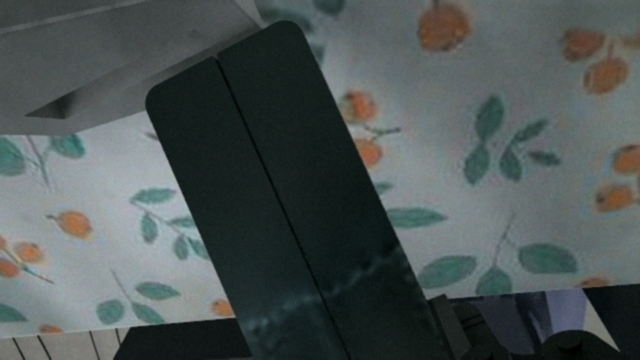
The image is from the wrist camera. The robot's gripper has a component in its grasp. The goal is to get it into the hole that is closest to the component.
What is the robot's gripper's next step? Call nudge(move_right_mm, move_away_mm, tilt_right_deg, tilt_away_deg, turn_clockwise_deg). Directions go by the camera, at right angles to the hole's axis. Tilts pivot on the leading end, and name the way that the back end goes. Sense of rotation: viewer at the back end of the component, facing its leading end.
nudge(-34.0, -1.5, 0, 5, -1)

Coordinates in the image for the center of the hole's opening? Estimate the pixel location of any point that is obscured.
[122, 78]

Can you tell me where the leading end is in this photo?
[222, 60]

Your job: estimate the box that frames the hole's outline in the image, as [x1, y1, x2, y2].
[23, 29, 216, 119]

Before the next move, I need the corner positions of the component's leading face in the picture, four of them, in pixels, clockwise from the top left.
[145, 90], [286, 16], [295, 32], [167, 98]

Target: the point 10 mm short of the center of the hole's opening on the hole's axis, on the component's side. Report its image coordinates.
[134, 105]

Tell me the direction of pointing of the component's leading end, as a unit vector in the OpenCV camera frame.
[-0.41, -0.91, 0.05]

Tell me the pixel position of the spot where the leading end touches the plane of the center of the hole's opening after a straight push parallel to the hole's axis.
[216, 47]
